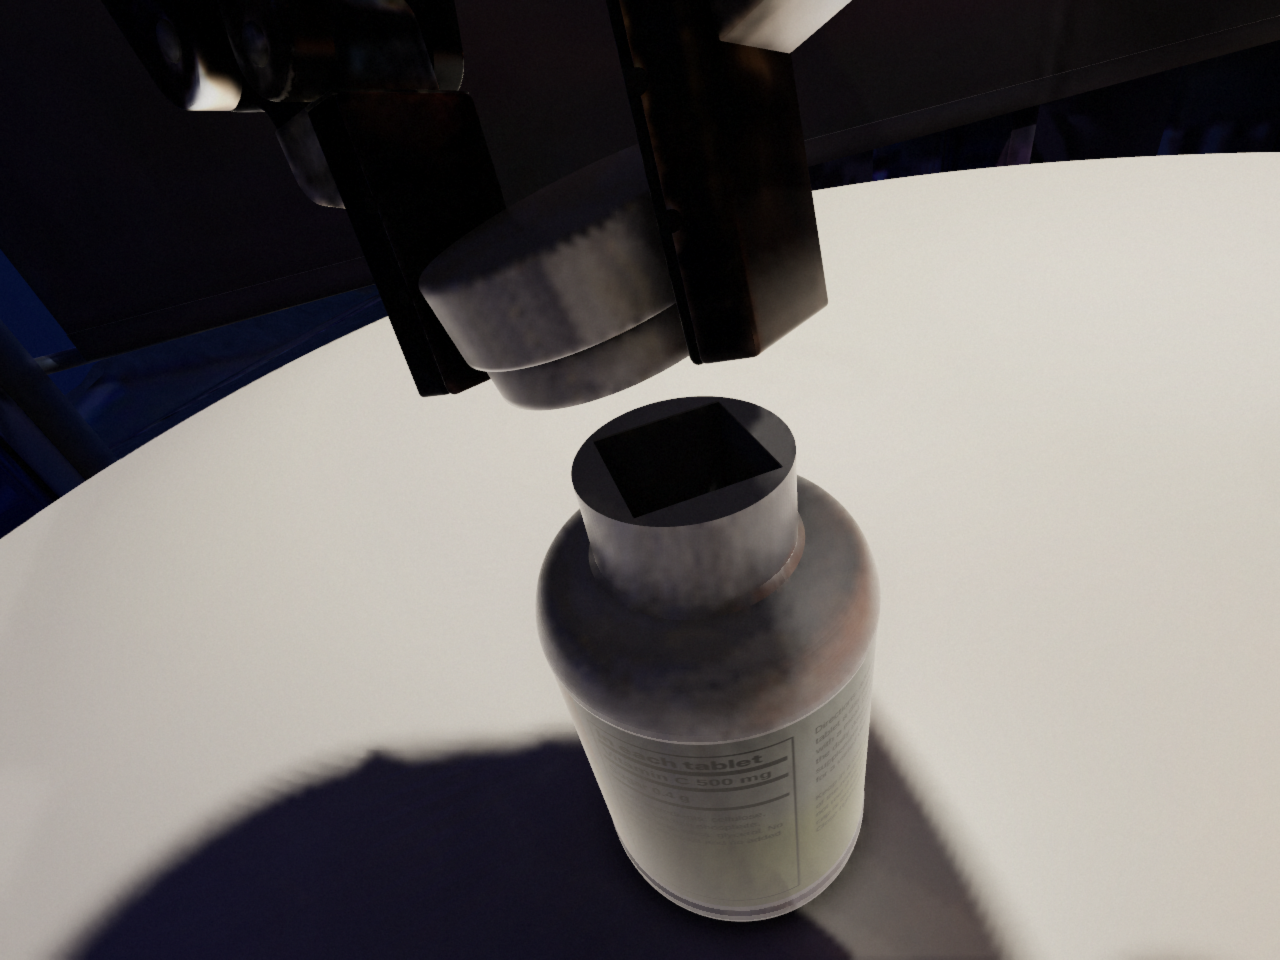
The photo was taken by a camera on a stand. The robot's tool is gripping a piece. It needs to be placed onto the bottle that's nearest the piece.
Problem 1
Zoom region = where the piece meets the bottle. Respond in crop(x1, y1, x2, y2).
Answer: crop(330, 80, 890, 640)
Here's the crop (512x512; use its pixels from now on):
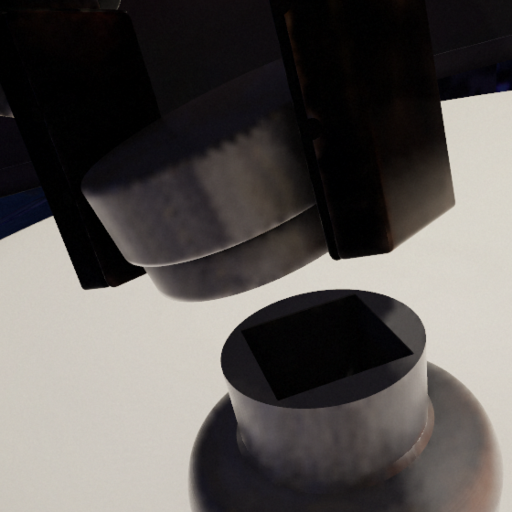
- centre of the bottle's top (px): (320, 340)
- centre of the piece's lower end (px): (266, 226)
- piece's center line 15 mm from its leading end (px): (219, 125)
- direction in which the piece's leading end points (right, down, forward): [0.40, 0.74, 0.54]
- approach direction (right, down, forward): [0.17, 0.79, 0.58]

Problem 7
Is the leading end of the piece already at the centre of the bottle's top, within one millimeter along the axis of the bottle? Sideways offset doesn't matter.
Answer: no
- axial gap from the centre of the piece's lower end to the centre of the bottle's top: 0.0180 m
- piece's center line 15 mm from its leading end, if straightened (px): (245, 117)
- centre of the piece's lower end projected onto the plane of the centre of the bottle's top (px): (287, 329)

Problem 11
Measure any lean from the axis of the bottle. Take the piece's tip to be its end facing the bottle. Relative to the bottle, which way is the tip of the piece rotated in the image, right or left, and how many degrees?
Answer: Right, 14 degrees

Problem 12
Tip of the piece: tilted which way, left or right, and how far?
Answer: 14° to the right

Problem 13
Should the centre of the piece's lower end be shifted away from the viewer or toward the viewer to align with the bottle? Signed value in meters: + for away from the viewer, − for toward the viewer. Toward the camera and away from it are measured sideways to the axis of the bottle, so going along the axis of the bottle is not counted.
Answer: -0.0049

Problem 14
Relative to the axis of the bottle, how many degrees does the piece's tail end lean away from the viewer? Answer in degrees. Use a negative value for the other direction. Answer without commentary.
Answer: 1

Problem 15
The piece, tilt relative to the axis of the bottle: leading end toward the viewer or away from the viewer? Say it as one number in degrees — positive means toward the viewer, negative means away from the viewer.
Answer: 1
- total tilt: 14°
